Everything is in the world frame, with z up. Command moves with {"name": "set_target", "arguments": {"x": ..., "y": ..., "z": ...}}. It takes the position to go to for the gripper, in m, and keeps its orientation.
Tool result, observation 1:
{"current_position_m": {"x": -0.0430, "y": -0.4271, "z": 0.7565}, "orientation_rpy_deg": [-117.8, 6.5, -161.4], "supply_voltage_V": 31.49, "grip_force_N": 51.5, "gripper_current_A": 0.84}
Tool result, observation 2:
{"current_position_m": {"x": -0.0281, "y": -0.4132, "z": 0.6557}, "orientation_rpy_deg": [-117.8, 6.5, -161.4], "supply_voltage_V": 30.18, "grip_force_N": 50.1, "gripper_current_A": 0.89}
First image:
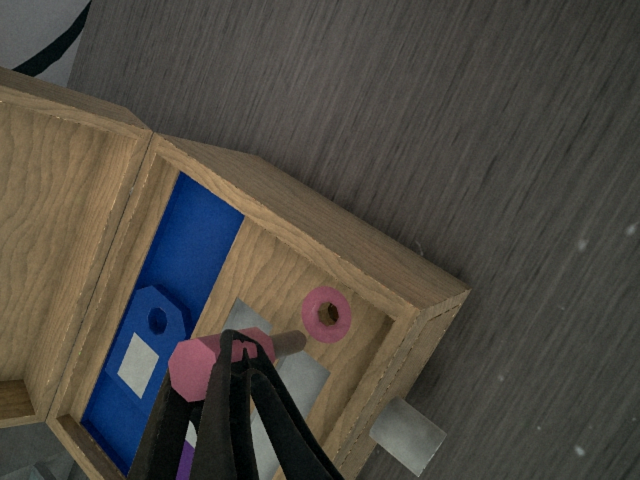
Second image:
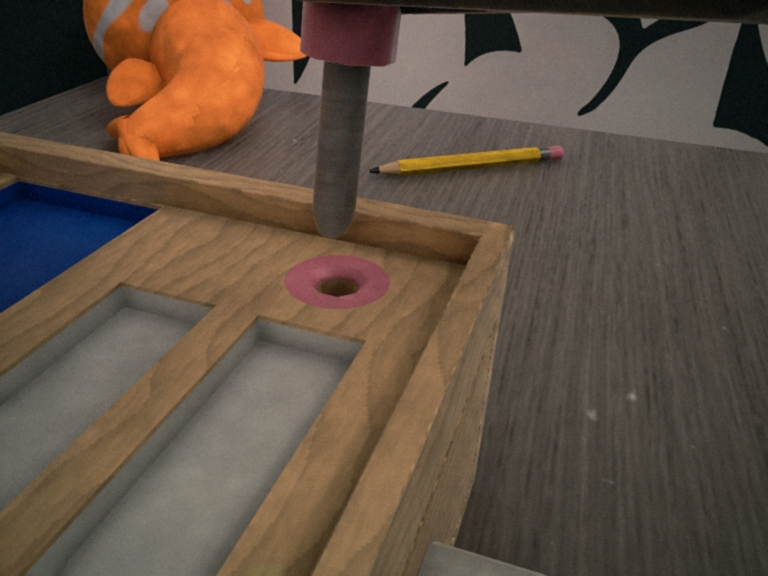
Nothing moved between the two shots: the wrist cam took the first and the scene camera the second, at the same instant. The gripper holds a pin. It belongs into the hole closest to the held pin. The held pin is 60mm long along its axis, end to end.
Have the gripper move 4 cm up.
{"name": "set_target", "arguments": {"x": -0.0281, "y": -0.4132, "z": 0.6957}}
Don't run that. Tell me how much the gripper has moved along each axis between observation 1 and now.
{"x": 0.0149, "y": 0.0139, "z": -0.1008}
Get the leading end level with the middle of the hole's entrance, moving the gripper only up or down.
{"name": "set_target", "arguments": {"x": -0.0281, "y": -0.4132, "z": 0.6410}}
